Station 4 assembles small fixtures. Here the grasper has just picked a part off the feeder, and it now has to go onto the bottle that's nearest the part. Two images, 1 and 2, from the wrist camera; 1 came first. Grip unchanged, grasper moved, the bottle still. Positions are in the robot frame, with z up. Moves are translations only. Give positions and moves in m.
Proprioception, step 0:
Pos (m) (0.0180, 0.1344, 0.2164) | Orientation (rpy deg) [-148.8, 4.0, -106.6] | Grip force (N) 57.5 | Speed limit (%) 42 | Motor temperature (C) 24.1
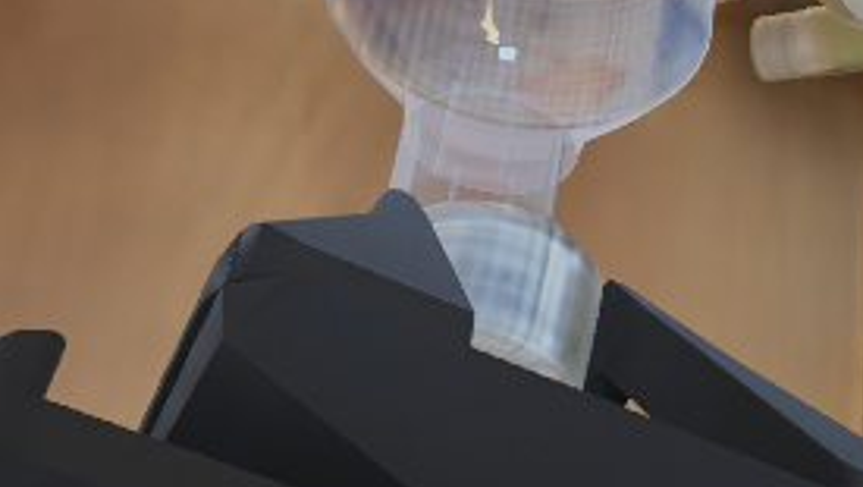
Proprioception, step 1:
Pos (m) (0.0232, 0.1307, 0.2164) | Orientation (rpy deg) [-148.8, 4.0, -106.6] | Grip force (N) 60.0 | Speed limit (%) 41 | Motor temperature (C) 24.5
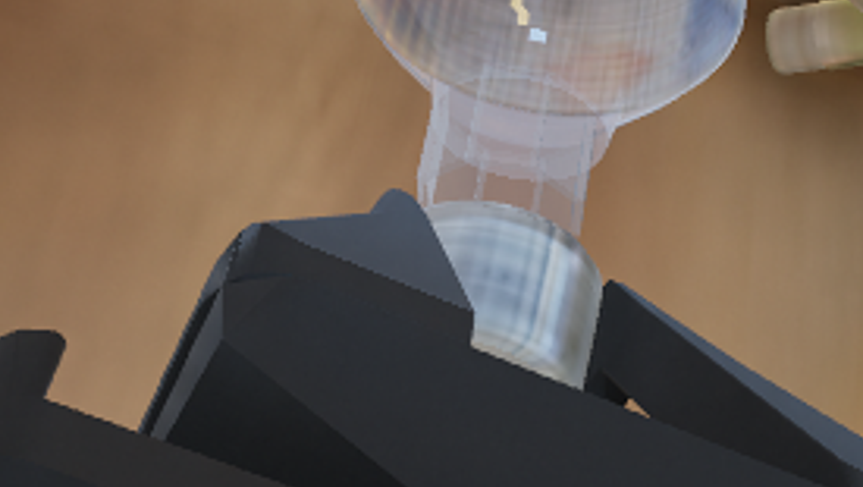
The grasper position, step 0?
(0.0180, 0.1344, 0.2164)
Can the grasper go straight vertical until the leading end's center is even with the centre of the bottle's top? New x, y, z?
(0.0232, 0.1307, 0.2077)
